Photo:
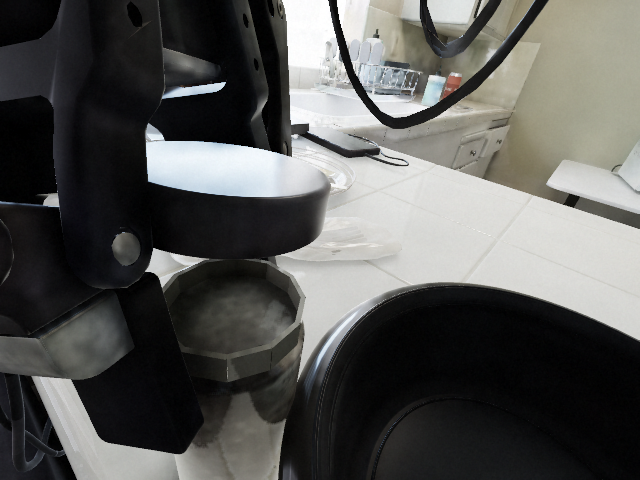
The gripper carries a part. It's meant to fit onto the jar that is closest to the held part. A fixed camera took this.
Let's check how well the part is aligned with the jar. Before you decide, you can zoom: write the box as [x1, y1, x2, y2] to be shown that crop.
[10, 60, 380, 430]
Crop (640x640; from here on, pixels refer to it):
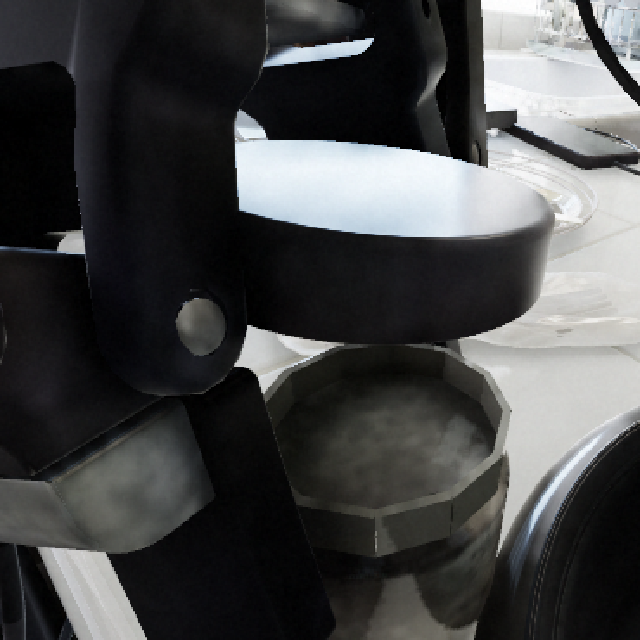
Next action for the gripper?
Tilt the part's tail end 3 degrees to the left and 5 degrees nearer to the camera, pivoting on its lower end. Move the part 1.2 mm to the right and 2.0 mm nearer to the camera. Then slide it straight on.
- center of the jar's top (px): (386, 411)
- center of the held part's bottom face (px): (375, 261)
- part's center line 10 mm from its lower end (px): (379, 186)
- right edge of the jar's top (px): (509, 403)
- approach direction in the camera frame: [-0.13, 0.85, 0.51]
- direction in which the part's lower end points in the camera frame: [-0.17, 0.89, 0.42]
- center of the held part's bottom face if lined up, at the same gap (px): (385, 268)
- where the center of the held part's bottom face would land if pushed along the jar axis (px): (378, 403)
